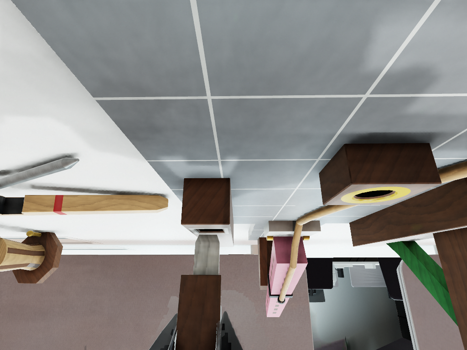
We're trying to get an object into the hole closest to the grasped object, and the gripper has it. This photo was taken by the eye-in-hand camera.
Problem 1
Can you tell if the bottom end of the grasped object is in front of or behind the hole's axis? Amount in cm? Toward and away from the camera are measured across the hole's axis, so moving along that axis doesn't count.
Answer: Hard to tell from this view: probably between 0.40 cm in front and 0.90 cm behind. I'd look again from closer, or from another side.
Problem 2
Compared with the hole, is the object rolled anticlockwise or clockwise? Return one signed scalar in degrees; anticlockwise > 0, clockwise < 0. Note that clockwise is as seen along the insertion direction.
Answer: -3
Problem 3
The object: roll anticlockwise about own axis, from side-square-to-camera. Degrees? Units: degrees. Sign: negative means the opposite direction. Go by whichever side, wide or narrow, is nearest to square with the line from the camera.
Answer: 3
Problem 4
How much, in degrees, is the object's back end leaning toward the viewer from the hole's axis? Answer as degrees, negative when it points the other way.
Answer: 5
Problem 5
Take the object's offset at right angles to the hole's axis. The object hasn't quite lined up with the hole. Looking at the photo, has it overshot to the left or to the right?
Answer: It has overshot to the left.
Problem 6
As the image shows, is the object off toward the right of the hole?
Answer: No
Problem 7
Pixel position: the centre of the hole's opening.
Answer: (210, 231)
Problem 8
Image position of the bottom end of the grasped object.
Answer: (208, 236)
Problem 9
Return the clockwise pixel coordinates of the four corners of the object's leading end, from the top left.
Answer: (197, 234), (218, 234), (218, 239), (199, 239)
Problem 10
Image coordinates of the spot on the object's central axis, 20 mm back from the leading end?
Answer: (206, 287)
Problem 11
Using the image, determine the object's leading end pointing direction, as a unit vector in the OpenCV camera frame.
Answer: [0.01, -0.90, 0.43]
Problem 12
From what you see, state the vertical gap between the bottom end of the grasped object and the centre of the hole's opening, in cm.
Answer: 0.21
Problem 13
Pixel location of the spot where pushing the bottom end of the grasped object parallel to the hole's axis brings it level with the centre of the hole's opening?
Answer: (208, 231)
